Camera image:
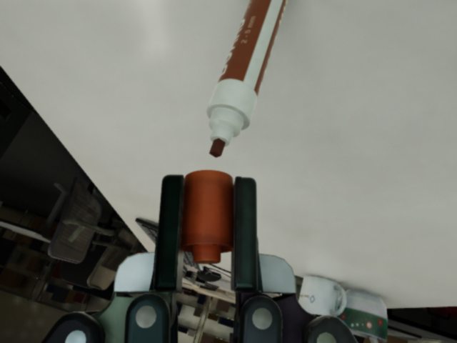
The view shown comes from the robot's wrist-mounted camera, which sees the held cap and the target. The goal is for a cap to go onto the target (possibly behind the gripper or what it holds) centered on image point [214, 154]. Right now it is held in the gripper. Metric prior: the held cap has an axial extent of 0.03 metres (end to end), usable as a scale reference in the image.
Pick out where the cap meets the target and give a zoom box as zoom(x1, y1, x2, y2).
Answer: zoom(130, 140, 260, 270)
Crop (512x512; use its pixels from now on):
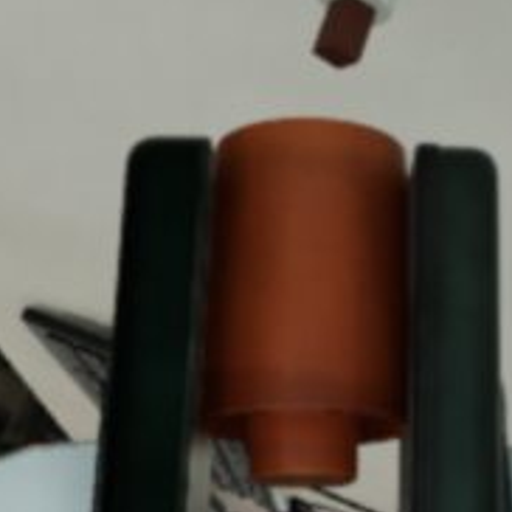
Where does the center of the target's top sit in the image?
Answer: [334, 58]
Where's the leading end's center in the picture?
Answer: [311, 153]
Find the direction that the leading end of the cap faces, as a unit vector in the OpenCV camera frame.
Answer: [0.00, -0.92, 0.39]
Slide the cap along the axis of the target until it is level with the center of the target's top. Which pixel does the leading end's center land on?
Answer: [337, 76]
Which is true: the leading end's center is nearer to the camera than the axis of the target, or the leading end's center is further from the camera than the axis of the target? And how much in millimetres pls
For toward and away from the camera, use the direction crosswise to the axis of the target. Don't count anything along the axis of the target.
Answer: 3.6 mm further
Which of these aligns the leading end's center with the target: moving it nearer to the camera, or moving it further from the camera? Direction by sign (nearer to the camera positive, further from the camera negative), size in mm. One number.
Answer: 3.6
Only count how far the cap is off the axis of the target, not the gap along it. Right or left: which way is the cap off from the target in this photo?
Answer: It's off to the right.
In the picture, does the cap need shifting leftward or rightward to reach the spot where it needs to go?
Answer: It needs shifting leftward.
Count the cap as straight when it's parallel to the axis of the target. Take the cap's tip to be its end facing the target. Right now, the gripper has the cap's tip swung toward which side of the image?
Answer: Left
